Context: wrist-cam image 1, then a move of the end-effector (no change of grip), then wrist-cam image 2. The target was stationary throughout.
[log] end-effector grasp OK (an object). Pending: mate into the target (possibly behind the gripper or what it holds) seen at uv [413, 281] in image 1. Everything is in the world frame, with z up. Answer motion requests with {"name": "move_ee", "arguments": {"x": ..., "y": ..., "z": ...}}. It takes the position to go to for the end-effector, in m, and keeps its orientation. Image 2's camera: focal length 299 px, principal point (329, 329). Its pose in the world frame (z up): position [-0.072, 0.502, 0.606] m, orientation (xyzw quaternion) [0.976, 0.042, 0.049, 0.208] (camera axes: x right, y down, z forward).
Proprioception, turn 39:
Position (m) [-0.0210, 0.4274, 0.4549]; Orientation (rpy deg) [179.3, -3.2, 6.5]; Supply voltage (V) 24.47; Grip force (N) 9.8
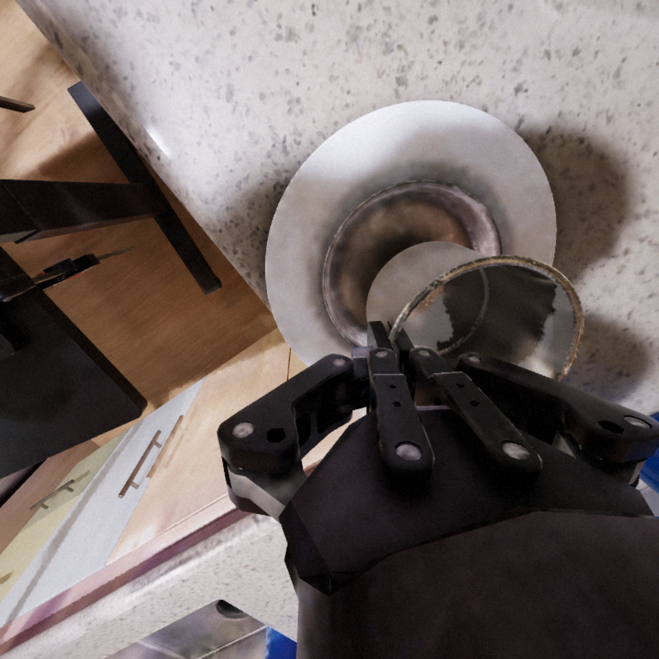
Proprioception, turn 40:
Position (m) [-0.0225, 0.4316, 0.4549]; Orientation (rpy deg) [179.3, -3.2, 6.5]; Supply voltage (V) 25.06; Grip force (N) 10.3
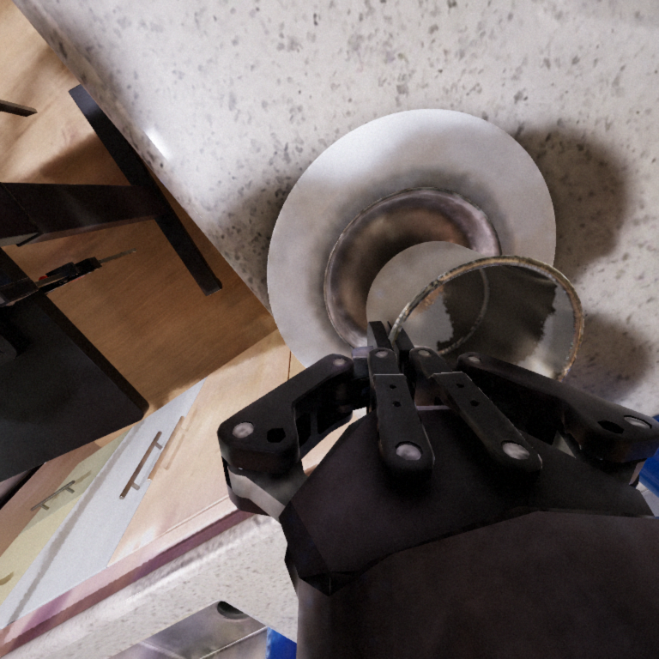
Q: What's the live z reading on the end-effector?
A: 0.4549
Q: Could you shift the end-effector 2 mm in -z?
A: {"name": "move_ee", "arguments": {"x": -0.0225, "y": 0.4316, "z": 0.4529}}
